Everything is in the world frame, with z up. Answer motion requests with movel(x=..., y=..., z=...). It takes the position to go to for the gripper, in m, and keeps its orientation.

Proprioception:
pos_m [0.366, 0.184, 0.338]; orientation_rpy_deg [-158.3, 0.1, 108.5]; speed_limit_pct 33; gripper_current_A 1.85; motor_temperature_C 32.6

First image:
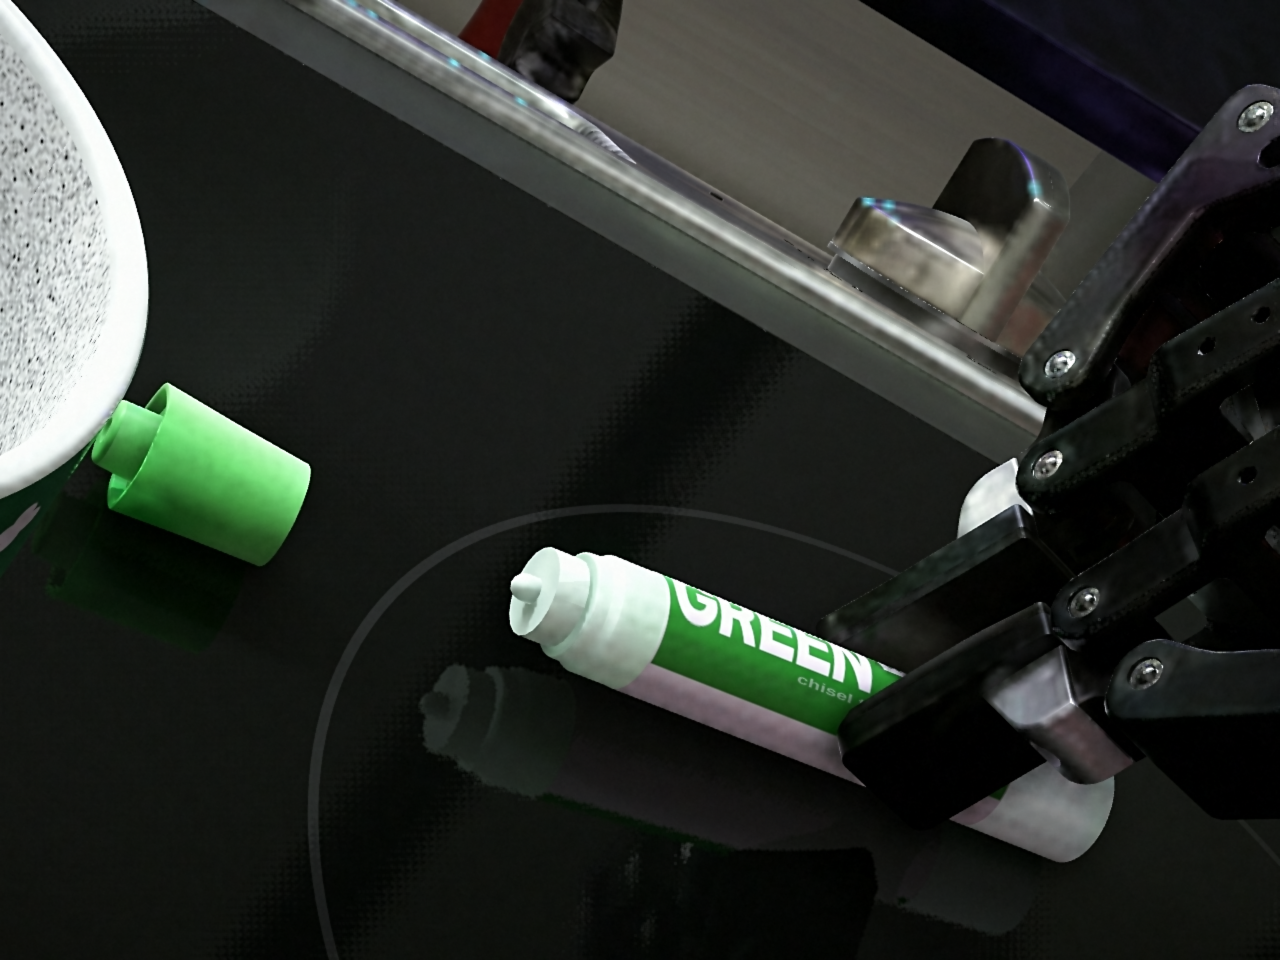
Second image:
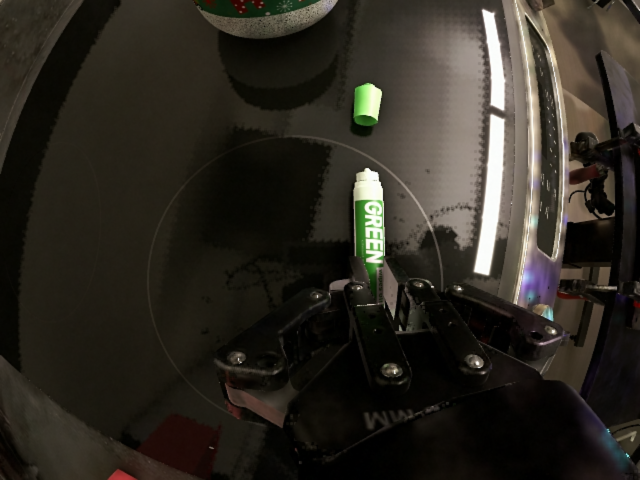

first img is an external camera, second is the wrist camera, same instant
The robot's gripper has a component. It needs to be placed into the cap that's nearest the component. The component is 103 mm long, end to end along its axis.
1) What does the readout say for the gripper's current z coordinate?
0.338 m
